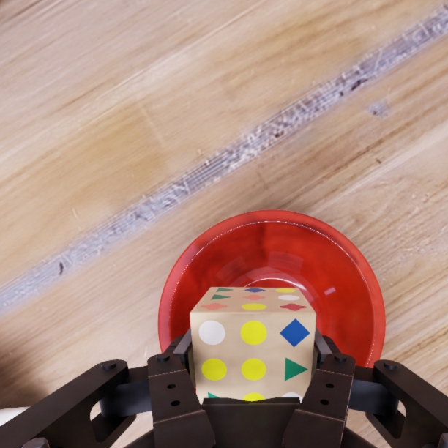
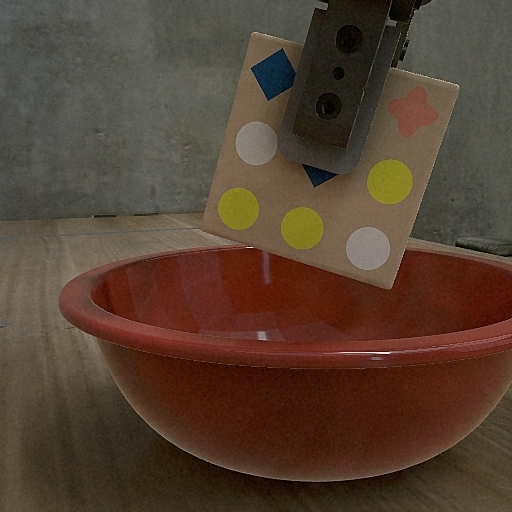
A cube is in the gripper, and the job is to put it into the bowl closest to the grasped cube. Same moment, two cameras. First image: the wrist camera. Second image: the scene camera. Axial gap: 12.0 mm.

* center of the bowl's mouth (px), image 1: (273, 326)
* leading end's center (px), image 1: (254, 328)
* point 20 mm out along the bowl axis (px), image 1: (274, 328)
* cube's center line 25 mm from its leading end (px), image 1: (254, 343)
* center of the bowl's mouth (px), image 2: (305, 275)
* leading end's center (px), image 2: (303, 247)
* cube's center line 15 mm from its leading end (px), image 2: (316, 202)
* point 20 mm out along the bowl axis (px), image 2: (305, 218)
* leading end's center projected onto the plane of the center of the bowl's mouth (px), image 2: (303, 283)
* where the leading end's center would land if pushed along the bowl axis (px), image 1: (255, 327)
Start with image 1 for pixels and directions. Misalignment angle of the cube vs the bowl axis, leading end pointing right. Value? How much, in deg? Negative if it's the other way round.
0
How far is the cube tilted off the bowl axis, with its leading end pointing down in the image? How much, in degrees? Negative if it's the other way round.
-16
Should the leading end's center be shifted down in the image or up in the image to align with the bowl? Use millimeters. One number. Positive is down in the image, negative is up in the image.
-1
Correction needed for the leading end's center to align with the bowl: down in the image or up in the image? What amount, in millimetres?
1 mm up
